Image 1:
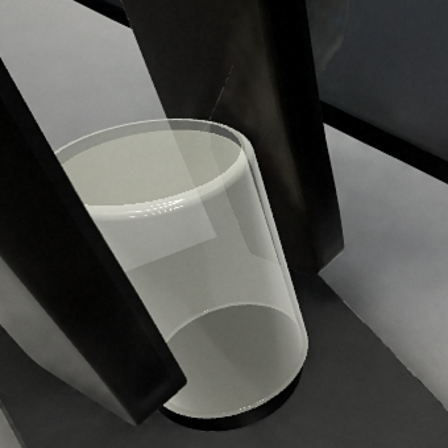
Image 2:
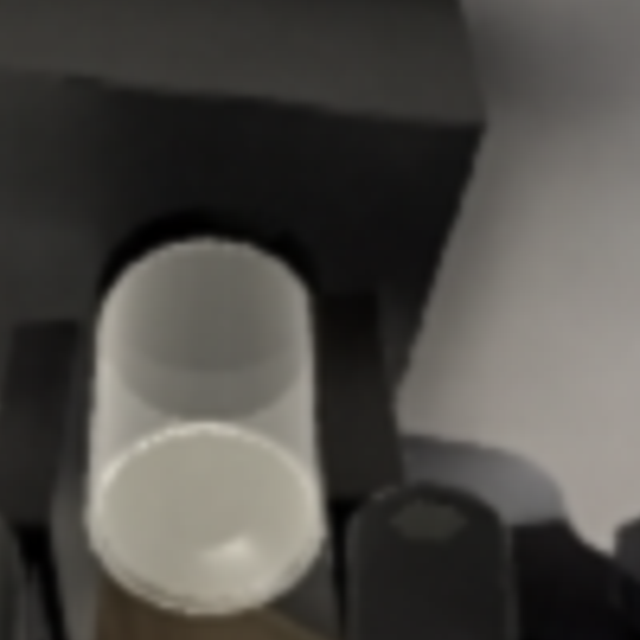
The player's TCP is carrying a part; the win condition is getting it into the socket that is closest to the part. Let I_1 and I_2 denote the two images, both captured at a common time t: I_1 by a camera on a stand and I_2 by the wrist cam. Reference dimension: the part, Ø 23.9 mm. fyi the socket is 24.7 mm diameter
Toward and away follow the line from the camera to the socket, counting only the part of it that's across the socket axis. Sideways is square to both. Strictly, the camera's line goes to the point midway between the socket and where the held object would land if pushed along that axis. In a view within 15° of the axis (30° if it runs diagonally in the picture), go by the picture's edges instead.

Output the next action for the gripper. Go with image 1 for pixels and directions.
Tilt the part's rear end 8 degrees to the right and 11 degrees nearer to the camera, pivoting on its leading end. Shift the part 0.8 mm to the left and 1.7 mm further from the camera. Then slide it straight in.
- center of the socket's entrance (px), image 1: (227, 361)
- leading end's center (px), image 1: (231, 353)
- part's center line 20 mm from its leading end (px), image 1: (188, 253)
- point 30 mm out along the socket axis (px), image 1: (200, 230)
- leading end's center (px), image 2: (208, 336)
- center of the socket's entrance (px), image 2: (209, 294)
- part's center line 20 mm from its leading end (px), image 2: (206, 441)
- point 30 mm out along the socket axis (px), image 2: (213, 507)
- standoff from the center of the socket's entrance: 4.8 mm
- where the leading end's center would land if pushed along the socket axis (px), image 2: (208, 306)
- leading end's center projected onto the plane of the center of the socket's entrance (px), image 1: (234, 368)
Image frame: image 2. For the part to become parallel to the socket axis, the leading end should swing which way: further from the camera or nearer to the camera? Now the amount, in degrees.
14 degrees nearer
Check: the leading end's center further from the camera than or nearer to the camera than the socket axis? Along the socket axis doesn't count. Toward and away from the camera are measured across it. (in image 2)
further
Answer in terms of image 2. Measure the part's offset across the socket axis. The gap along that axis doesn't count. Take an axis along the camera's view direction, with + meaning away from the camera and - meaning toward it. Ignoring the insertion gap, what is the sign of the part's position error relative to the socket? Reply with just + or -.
+
